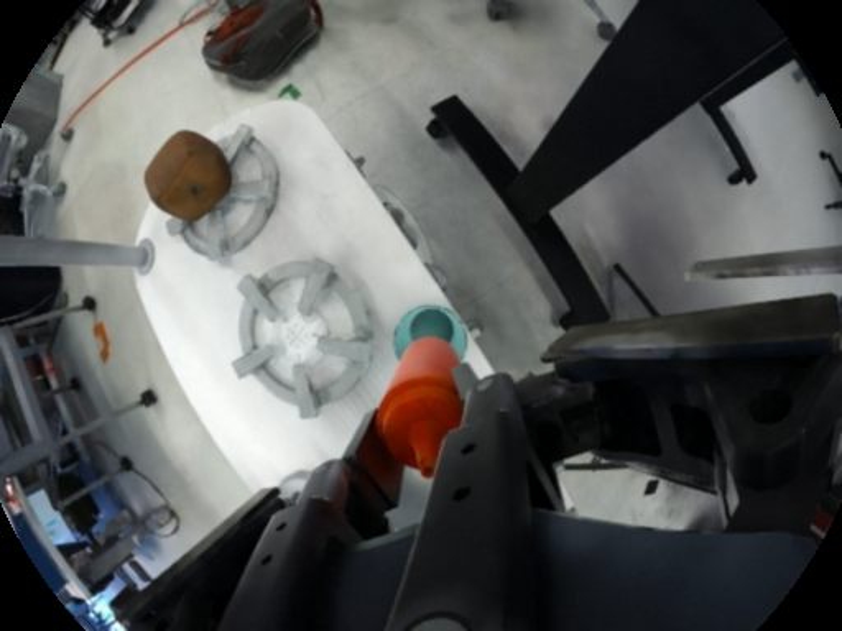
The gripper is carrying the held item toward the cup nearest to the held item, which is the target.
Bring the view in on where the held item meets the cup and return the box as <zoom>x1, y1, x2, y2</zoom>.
<zoom>320, 270, 580, 530</zoom>
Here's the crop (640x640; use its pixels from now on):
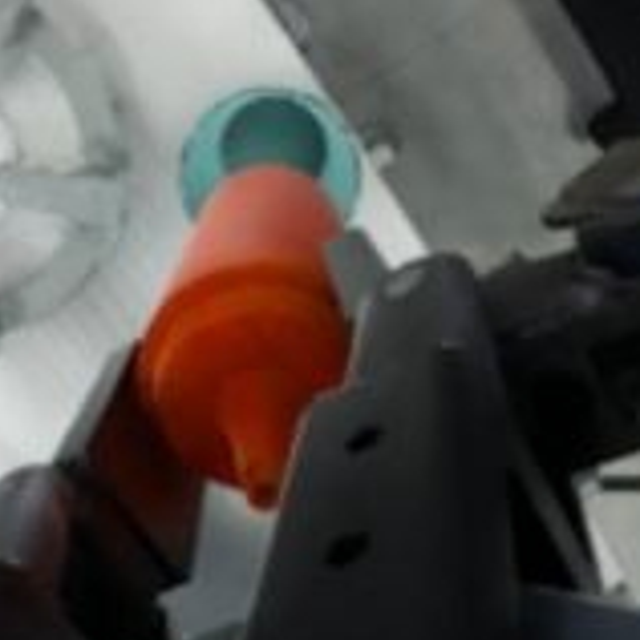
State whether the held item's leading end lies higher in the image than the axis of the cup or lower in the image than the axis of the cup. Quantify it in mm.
11 mm lower
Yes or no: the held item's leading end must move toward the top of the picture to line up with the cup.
yes
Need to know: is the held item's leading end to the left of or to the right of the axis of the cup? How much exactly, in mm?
0 mm
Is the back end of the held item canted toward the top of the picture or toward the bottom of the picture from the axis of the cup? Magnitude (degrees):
1° down
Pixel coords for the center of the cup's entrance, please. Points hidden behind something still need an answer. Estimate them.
x=269, y=179
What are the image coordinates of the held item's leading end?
x=269, y=234
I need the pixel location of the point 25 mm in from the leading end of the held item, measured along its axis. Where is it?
x=268, y=263
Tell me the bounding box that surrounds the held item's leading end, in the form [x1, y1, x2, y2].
[198, 164, 341, 300]
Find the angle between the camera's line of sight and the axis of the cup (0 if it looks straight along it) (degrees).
9
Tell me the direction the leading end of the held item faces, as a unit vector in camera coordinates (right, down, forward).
[0.04, -0.09, 1.00]
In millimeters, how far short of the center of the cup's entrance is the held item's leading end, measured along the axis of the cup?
Hard to tell when looking along the axis: probably 8 to 29 mm. A side view would help.
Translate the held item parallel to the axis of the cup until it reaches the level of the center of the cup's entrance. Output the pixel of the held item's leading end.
x=271, y=220
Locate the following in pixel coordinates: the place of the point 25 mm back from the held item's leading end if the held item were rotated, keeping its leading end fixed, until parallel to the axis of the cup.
x=267, y=260
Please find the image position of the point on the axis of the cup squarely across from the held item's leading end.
x=268, y=189
